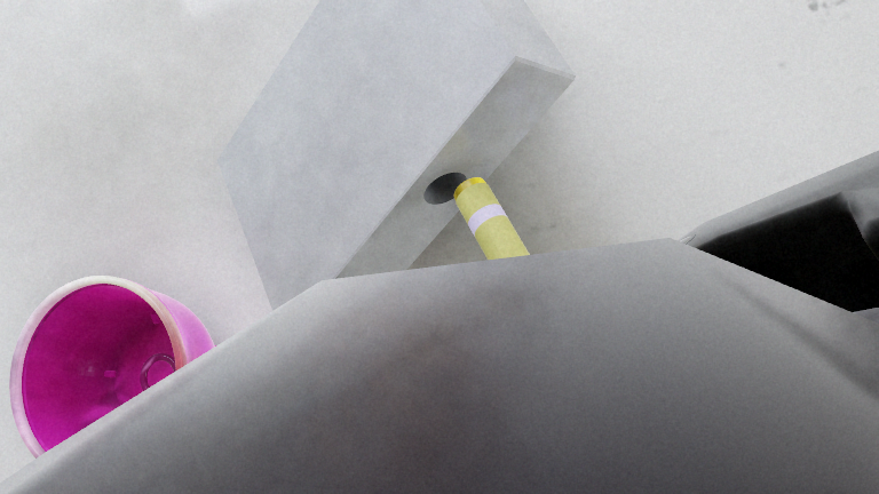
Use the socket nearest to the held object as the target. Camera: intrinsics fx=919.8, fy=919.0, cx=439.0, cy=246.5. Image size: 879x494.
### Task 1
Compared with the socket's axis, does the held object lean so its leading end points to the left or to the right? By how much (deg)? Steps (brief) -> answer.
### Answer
Leading end at x=468, y=188
10 mm back along its center line: x=489, y=223
If it were straight, that would be at x=487, y=223
The difference has a component of 1.0 px to the right
At about 4.78 px/mm, that's 1.0 / 4.78 = 0.2 mm
Its back end leans asin(0.2 / 10) = 1° that way, so its leading end points to the left
Answer: 1° left
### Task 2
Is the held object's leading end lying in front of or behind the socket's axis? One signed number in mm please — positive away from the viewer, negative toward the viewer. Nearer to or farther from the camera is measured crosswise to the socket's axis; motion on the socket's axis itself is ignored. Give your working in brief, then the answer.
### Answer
Leading end at x=468, y=188, socket at x=445, y=188
Gap along the axis ≈ 5.2 mm
Pushed straight in, it lands at x=458, y=170
Its miss has a component of 9.5 px toward the viewer
Scale that way ≈ 2.54 px/mm
Offset = 9.5 / 2.54 = 3.7 mm
Answer: -3.7
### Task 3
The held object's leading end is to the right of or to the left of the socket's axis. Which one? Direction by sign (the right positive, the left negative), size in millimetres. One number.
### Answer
4.5
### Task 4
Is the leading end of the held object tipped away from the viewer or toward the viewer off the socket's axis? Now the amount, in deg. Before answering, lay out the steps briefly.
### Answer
Leading end at x=468, y=188
10 mm back along its center line: x=489, y=223
If it were straight, that would be at x=487, y=223
The difference has a component of 0.7 px away from the viewer
At about 2.42 px/mm, that's 0.7 / 2.42 = 0.3 mm
Its back end leans asin(0.3 / 10) = 2° that way, so its leading end points toward the viewer
Answer: 2° toward
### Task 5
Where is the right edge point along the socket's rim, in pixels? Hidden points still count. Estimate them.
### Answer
x=466, y=177
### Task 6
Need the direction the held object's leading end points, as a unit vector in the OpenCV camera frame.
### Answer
[-0.41, -0.77, 0.48]
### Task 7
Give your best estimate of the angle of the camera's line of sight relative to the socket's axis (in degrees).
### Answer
56
